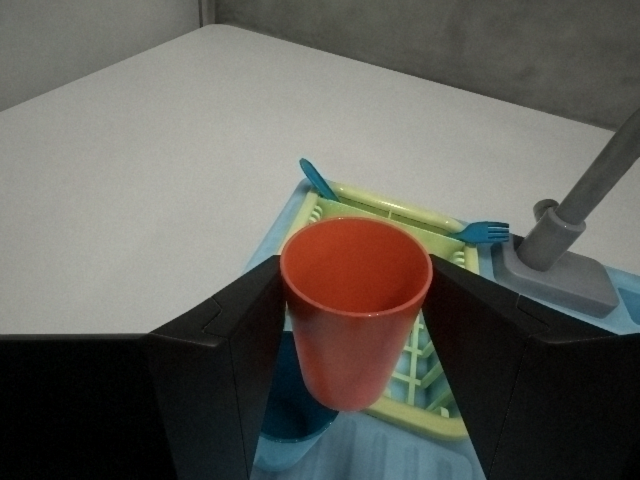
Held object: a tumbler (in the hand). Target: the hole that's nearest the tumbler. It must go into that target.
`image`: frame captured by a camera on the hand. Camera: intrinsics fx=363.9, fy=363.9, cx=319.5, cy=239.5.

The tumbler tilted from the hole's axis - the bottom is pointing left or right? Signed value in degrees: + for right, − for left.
11

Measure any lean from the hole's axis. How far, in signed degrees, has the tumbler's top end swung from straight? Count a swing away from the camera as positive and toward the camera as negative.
+3°

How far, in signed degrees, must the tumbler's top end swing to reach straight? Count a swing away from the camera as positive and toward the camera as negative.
-3°

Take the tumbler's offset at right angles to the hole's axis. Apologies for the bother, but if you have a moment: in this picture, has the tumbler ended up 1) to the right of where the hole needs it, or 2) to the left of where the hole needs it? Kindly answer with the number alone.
1

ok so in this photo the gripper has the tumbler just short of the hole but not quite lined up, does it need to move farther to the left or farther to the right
farther to the left

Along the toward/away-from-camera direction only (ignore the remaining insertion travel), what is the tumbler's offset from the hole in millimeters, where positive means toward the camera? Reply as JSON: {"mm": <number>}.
{"mm": -9}
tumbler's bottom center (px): [345, 370]
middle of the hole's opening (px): [289, 380]
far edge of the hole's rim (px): [307, 337]
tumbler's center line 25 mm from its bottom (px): [349, 325]
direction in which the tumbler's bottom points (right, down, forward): [-0.01, 0.79, 0.61]
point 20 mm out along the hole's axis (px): [296, 352]
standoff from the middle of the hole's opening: 5 mm
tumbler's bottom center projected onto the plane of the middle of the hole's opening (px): [341, 377]
